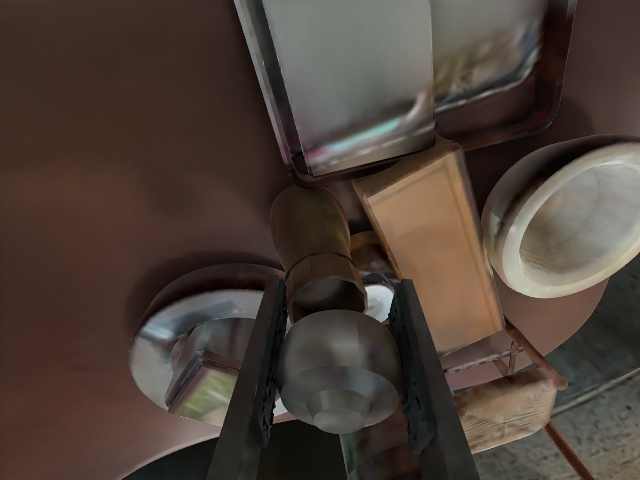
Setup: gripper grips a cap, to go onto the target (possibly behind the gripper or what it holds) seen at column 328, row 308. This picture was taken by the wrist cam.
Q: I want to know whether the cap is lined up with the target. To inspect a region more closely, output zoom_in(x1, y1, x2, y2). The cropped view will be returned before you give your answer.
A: zoom_in(220, 220, 450, 450)
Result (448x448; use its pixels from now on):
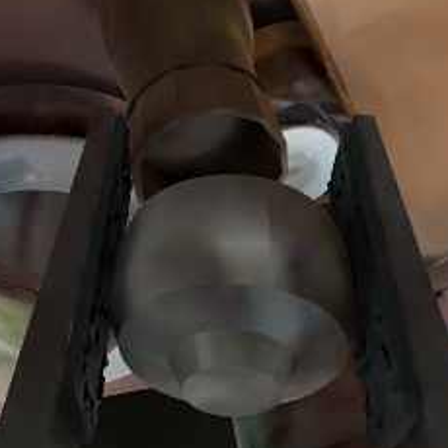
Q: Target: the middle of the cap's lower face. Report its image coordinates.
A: (231, 248)
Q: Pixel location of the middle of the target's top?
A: (211, 172)
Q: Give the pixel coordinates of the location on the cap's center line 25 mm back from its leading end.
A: (232, 385)
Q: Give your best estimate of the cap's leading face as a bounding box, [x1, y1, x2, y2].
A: [124, 173, 340, 310]
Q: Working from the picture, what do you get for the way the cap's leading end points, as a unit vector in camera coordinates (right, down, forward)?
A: [0.05, -0.55, 0.83]
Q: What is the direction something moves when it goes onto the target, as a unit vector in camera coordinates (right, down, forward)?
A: [-0.14, -0.50, 0.86]
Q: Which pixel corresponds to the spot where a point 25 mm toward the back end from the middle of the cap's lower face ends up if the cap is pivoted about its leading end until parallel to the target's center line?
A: (263, 378)
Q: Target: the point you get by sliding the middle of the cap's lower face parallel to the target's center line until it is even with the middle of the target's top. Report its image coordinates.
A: (210, 163)
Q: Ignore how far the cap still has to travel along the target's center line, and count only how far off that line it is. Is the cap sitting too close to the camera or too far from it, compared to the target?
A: Too close
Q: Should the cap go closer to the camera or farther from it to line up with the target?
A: Farther
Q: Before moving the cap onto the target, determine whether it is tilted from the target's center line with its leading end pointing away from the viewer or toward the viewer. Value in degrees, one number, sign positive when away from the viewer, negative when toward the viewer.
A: -1.5
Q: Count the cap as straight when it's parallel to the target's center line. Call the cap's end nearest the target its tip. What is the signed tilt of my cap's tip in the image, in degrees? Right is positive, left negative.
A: 11.4°
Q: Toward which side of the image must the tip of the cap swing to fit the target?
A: Left
